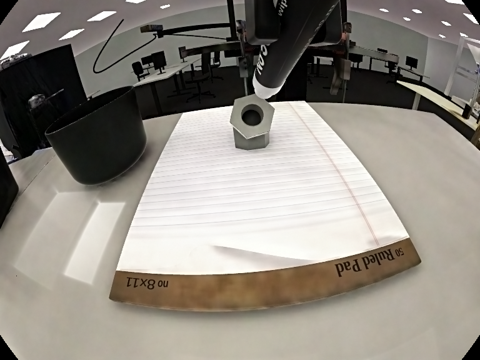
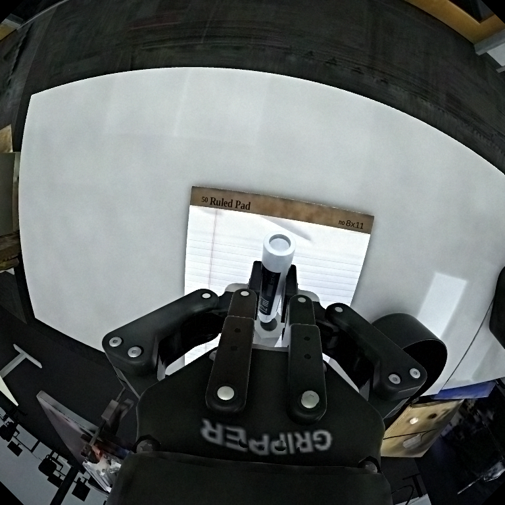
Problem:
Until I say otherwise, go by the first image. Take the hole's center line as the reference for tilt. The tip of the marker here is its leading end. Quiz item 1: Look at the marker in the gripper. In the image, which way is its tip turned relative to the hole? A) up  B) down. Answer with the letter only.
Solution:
B
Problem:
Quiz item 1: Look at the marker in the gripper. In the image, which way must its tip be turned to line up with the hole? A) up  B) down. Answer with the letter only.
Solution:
A
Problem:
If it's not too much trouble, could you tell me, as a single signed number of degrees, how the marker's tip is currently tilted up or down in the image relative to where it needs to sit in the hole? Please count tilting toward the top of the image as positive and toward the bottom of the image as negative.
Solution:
-6°
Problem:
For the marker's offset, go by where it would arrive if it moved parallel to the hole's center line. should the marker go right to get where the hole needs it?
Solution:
no
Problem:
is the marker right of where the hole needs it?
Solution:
yes
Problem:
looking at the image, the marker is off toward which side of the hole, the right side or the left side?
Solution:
the right side
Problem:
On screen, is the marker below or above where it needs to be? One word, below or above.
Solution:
above
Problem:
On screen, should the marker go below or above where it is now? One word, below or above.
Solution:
below
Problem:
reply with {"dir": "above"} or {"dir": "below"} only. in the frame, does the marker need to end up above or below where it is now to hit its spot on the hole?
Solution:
{"dir": "below"}
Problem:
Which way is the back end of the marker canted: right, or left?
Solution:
It's canted right.
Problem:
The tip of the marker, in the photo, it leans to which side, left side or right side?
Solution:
left
